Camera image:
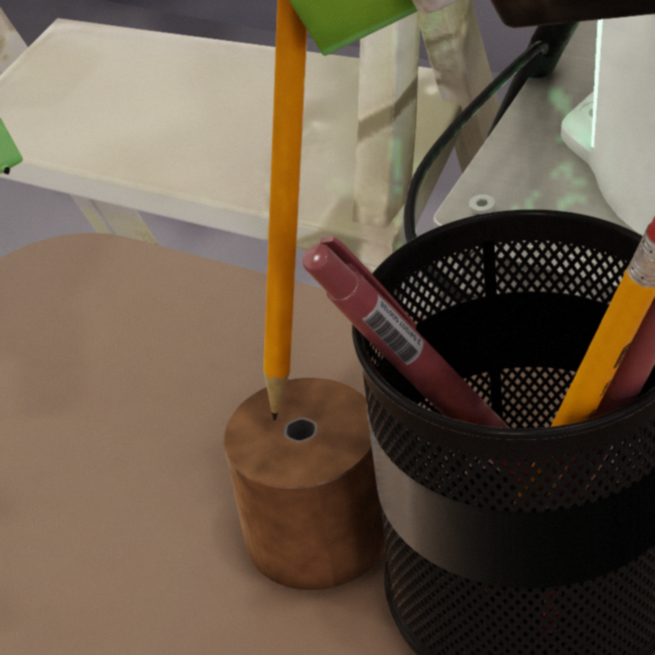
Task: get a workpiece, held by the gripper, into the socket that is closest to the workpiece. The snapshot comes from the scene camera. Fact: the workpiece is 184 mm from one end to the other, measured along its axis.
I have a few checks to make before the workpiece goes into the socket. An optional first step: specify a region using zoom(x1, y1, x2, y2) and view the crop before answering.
zoom(220, 310, 370, 460)
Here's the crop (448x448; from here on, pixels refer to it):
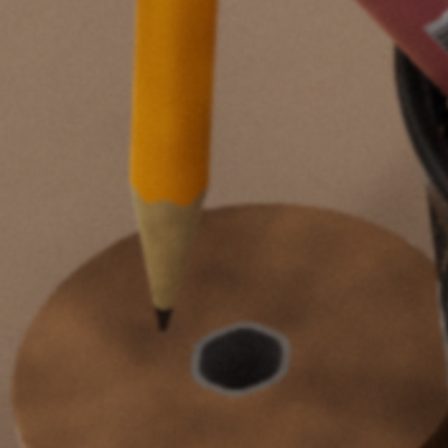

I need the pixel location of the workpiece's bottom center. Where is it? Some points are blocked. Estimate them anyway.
[162, 330]

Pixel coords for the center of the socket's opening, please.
[240, 358]

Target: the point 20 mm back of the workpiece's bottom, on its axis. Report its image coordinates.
[170, 164]

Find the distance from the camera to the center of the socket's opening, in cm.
42.2 cm

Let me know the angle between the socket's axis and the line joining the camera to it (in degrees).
46

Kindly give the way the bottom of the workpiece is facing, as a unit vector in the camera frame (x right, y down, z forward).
[-0.05, 0.78, 0.62]

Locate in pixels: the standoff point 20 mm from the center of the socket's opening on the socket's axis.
[213, 200]

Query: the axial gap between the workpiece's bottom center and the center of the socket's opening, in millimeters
3.0

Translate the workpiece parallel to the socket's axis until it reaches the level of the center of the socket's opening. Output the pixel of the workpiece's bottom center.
[167, 353]

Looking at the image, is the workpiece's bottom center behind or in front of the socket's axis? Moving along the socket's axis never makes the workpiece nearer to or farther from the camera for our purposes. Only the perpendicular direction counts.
behind

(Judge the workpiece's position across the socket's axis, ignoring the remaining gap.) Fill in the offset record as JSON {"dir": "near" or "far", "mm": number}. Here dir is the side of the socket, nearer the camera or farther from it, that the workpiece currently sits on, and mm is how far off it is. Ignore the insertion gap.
{"dir": "far", "mm": 2.4}

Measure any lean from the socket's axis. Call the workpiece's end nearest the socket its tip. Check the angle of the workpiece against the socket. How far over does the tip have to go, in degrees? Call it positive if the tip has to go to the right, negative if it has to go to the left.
+10°

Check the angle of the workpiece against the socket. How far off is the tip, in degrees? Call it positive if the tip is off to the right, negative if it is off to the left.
-10°
